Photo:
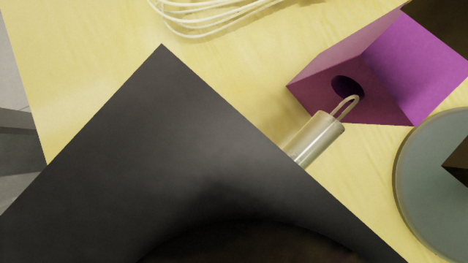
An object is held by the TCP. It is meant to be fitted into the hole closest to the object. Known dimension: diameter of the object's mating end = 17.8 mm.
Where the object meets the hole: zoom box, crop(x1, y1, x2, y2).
crop(290, 60, 420, 190)
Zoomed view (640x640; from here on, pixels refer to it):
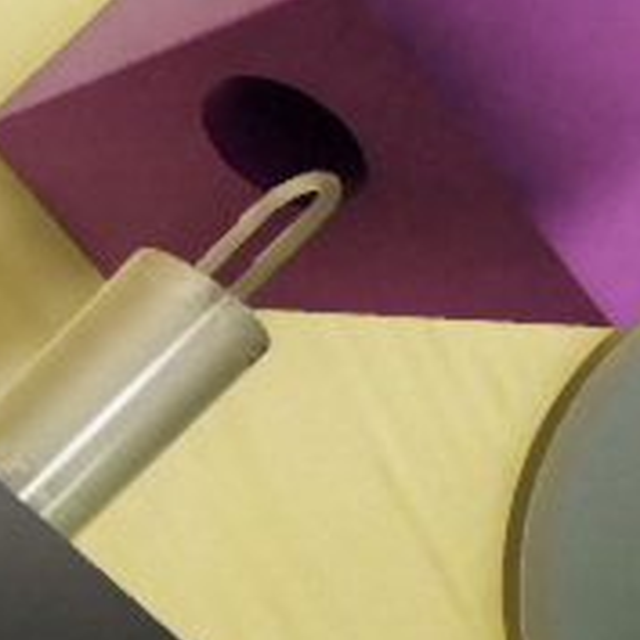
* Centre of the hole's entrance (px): (279, 145)
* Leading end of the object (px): (325, 173)
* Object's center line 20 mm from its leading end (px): (195, 306)
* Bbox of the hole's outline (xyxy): [201, 75, 367, 209]
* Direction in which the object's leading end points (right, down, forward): [0.66, -0.74, -0.14]
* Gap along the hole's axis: 1.6 mm
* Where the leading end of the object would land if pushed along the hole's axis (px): (335, 163)
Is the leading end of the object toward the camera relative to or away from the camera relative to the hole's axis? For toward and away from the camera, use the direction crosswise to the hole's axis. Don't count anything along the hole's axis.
Toward
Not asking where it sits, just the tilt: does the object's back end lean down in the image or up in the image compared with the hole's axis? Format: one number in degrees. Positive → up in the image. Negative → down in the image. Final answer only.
-2
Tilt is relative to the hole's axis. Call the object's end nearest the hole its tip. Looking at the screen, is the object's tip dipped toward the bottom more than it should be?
No
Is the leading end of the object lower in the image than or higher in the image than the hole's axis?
Lower
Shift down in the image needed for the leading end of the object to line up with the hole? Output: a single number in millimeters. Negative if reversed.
-5.9
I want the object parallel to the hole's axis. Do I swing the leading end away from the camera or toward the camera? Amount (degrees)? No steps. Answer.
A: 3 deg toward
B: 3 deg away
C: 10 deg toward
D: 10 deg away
D
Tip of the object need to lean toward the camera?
No
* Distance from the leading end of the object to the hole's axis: 6.8 mm
